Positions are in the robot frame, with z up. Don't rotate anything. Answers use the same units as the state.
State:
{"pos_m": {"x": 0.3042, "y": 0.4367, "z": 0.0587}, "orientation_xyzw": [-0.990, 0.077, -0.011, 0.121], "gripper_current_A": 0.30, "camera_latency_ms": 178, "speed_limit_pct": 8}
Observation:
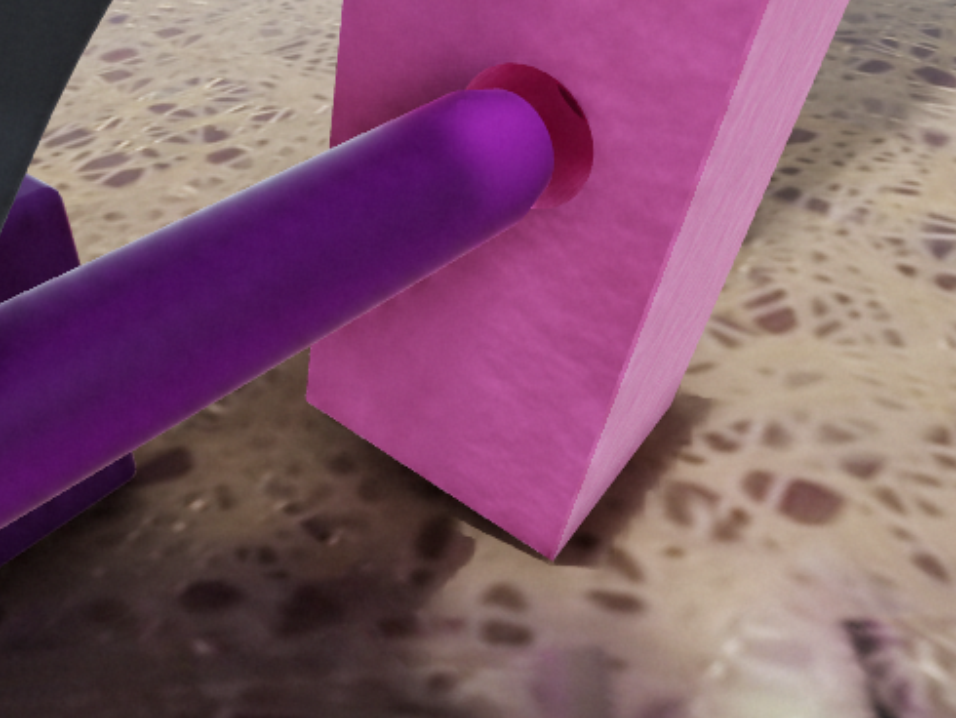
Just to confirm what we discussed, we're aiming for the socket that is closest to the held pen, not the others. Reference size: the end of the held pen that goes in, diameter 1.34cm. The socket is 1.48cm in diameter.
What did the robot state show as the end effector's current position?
{"x": 0.3042, "y": 0.4367, "z": 0.0587}
